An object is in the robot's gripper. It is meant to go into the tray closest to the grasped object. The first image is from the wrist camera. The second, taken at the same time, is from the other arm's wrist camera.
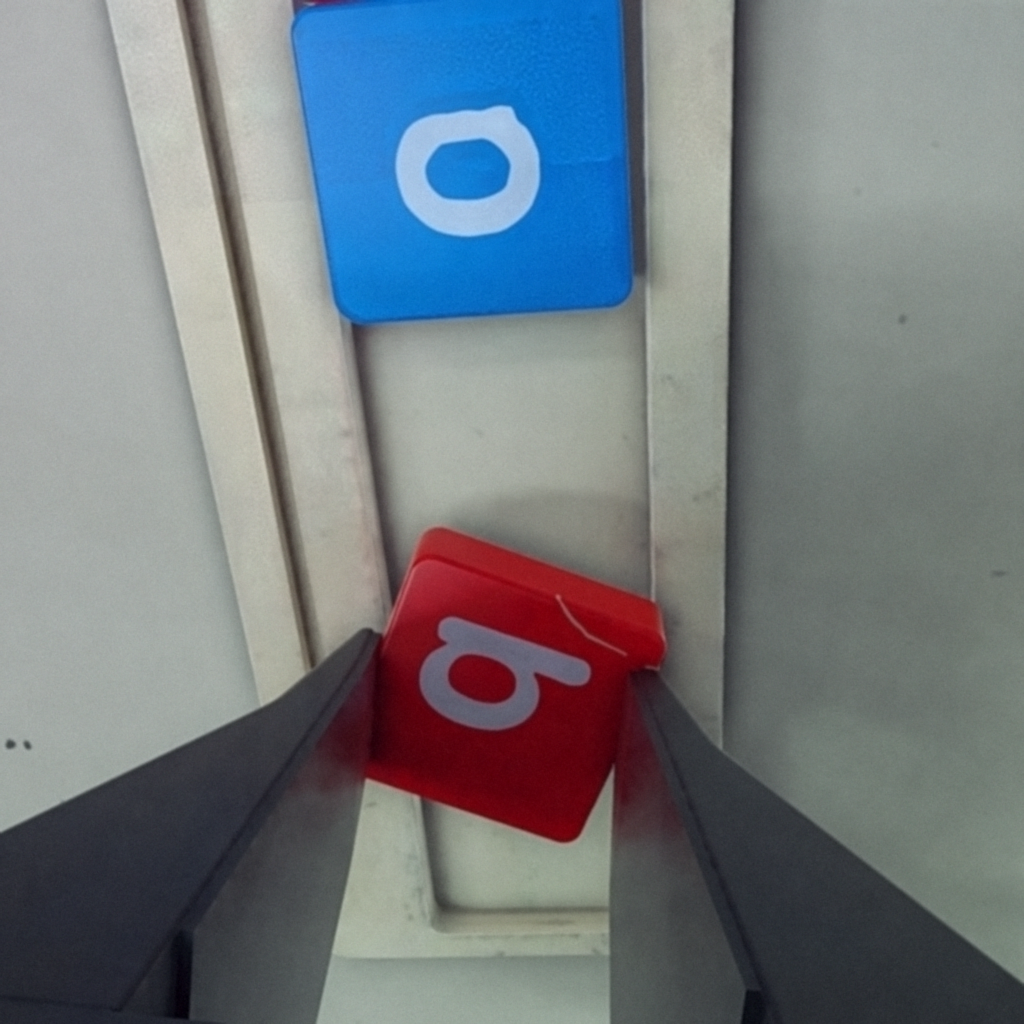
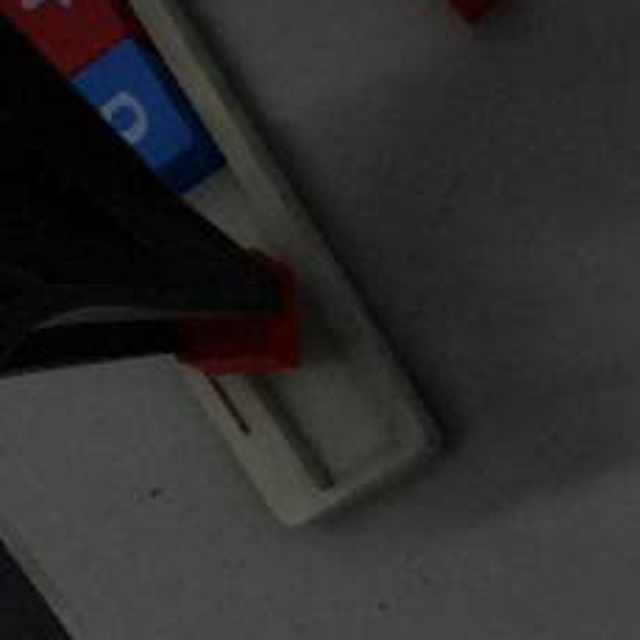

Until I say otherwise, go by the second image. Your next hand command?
Swing the object's rear end 6 deg toward the bottom of the picture and 5 deg toward the viewer, pivoting on its leading end. Turn it 24 deg anticlockwise, as seen from its rear end. Shift the object 1.6 mm toward the top of the picture and 1.4 mm toward the viewer. Then slide it straight in.
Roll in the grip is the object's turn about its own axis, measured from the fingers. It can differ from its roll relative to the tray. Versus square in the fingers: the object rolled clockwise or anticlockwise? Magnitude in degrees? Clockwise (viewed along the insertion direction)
clockwise, 15 deg
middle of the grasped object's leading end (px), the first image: (503, 669)
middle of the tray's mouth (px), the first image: (521, 652)
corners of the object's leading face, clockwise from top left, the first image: (426, 519), (667, 604), (574, 806), (348, 730)
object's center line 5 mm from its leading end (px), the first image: (501, 689)
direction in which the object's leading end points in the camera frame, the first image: [0.04, -0.37, 0.93]
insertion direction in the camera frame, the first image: [0.05, -0.49, 0.87]
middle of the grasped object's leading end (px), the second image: (252, 321)
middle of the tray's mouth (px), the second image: (268, 322)
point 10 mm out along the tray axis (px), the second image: (233, 309)
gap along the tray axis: 3.3 mm
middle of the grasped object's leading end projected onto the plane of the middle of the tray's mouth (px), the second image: (263, 325)
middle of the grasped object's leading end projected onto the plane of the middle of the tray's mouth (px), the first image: (505, 654)
